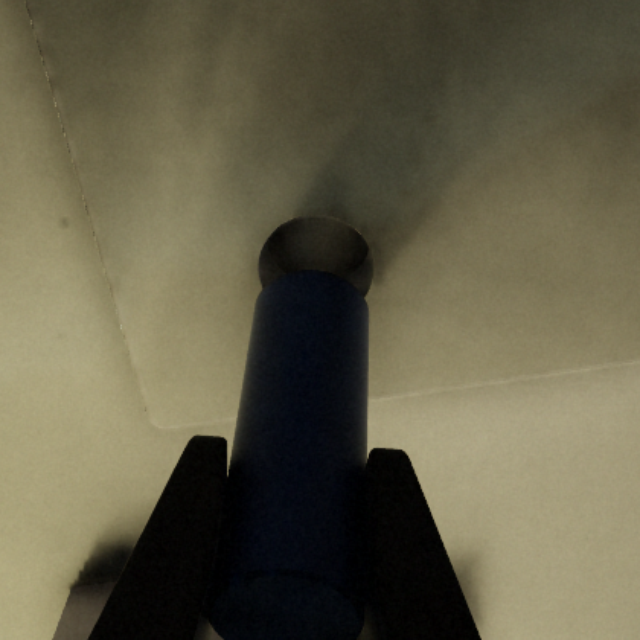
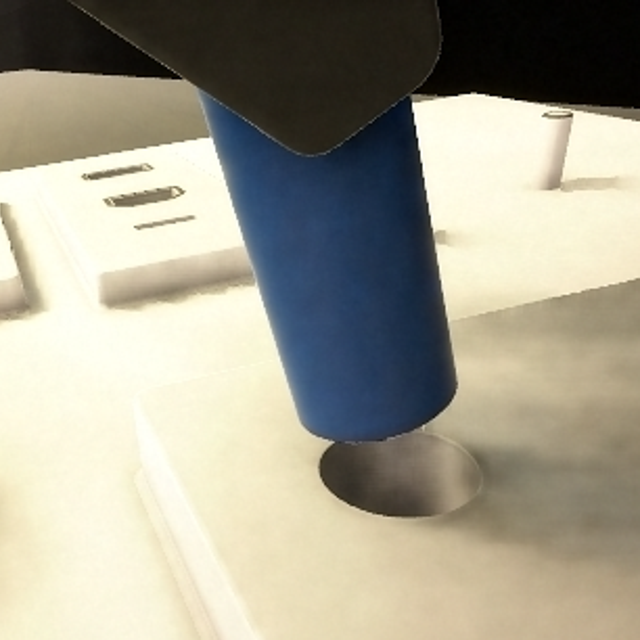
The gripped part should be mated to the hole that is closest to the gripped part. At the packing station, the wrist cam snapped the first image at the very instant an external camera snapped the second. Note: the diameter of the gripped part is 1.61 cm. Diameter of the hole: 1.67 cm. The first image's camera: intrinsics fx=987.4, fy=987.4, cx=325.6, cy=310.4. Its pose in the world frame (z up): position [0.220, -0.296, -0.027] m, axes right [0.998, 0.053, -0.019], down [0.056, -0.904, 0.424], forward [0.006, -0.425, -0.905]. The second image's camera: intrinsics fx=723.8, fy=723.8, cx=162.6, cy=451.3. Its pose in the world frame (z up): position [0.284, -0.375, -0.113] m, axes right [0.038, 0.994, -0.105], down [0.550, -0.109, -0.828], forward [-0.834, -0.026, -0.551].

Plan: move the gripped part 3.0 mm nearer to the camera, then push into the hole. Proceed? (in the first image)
No. Tilt the gripped part's rear end 14 degrees nearer to the camera, pivoting on its leading end. Then make that move, and push it straight in.
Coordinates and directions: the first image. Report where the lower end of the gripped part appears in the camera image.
(311, 313)
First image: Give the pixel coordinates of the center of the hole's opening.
(316, 269)
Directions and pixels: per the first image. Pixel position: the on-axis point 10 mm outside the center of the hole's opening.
(314, 297)
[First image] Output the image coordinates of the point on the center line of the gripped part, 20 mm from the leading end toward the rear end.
(302, 415)
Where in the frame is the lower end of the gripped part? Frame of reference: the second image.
(375, 399)
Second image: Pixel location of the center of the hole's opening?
(397, 468)
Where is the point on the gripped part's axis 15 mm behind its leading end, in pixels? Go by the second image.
(343, 266)
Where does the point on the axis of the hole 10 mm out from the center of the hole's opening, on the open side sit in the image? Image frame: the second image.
(405, 388)
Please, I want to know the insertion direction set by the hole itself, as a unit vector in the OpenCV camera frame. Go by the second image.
[0.10, 0.83, 0.55]
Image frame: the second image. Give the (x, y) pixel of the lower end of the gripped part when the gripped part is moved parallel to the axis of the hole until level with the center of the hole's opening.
(370, 470)
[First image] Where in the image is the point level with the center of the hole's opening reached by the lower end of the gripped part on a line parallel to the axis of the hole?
(313, 287)
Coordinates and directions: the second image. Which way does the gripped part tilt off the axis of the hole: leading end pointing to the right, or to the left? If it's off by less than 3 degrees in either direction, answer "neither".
right
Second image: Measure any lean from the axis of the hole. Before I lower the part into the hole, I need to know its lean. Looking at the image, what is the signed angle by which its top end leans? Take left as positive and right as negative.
14°
